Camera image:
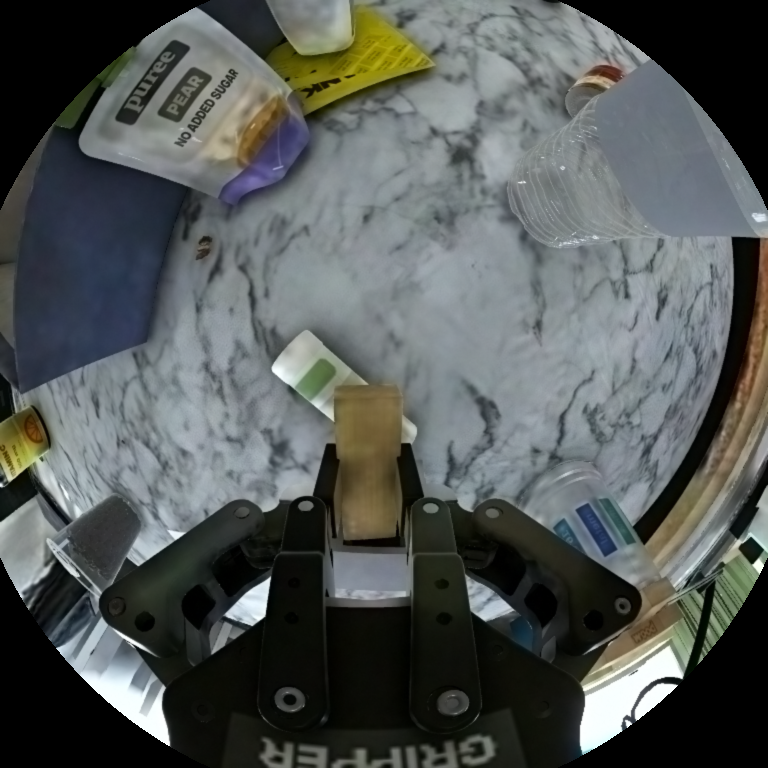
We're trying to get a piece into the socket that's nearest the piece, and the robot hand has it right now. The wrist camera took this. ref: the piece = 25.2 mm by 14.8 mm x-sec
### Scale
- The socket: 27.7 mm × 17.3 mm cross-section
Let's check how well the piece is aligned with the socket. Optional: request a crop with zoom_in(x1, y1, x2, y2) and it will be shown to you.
zoom_in(240, 310, 510, 580)
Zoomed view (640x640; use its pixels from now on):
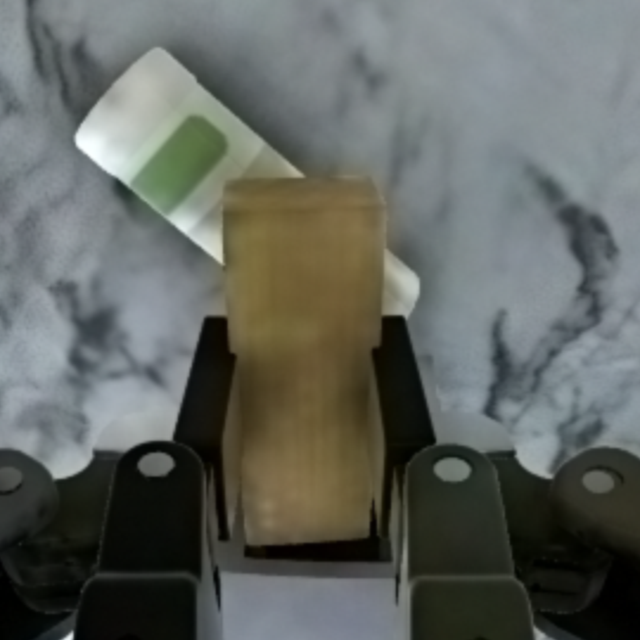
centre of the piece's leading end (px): (305, 518)
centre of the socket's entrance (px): (319, 528)
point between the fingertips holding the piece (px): (306, 362)
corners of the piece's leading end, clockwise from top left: (245, 497), (358, 490), (369, 539), (247, 547)
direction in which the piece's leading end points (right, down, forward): [-0.02, 0.94, 0.33]
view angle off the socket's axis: 41 degrees
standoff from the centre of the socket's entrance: 3 mm
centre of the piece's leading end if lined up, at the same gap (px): (319, 519)
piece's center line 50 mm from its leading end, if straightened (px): (299, 323)
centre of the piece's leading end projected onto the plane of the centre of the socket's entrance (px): (305, 527)
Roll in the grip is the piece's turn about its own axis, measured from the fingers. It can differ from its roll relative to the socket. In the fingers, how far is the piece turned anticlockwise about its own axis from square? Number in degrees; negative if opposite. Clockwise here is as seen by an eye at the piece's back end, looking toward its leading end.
5
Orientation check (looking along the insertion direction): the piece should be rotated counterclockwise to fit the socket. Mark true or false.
False
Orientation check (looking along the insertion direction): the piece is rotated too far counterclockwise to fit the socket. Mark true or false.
True
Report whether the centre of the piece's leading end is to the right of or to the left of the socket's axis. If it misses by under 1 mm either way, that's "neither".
left
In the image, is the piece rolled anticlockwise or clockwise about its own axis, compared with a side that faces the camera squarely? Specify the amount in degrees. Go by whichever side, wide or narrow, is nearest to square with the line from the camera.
anticlockwise, 4 degrees
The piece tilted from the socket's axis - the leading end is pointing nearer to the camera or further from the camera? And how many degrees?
0 degrees
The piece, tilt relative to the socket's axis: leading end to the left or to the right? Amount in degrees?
left, 1 degree
